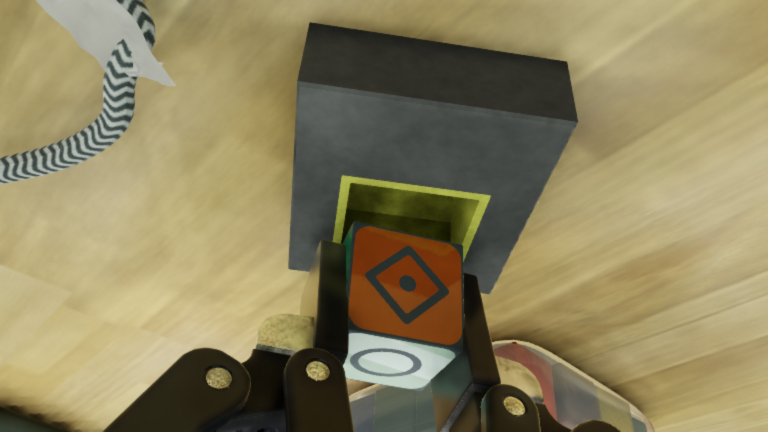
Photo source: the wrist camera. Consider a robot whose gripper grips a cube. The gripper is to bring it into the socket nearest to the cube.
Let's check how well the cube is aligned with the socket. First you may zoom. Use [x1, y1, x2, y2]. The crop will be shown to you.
[270, 112, 590, 432]
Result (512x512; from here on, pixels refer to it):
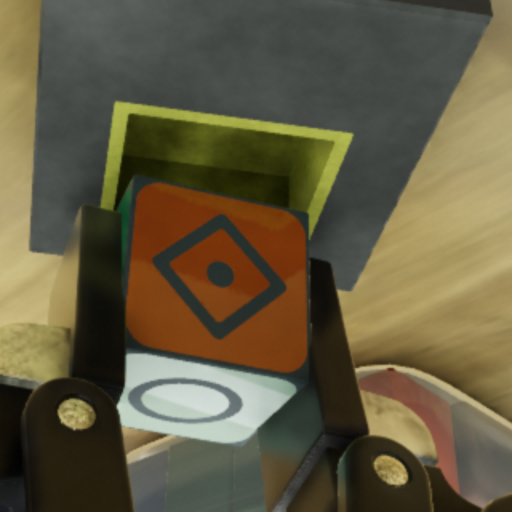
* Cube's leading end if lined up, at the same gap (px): [214, 208]
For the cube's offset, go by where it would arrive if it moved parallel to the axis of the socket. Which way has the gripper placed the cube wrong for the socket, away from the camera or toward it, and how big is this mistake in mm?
Away from the camera, 8.5 mm.
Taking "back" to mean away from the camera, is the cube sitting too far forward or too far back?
too far back
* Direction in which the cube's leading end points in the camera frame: [0.05, -0.82, 0.57]
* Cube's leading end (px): [194, 237]
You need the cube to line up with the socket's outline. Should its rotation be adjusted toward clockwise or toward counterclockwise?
It should be adjusted toward counterclockwise.
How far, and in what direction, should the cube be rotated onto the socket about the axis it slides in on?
10 degrees counterclockwise
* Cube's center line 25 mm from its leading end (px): [186, 376]
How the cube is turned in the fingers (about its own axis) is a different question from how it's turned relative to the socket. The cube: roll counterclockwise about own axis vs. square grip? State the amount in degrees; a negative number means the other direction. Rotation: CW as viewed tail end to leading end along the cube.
+1
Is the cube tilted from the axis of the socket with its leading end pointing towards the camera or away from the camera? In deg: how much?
Towards, 3 deg
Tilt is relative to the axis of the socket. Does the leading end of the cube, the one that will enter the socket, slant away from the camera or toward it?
toward
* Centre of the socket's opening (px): [215, 189]
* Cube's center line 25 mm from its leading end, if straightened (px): [186, 371]
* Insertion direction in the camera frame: [0.06, -0.78, 0.62]
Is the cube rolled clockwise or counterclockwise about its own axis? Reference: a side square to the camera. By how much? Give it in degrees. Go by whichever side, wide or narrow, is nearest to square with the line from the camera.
Clockwise, 17 deg
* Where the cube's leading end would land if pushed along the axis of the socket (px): [195, 218]
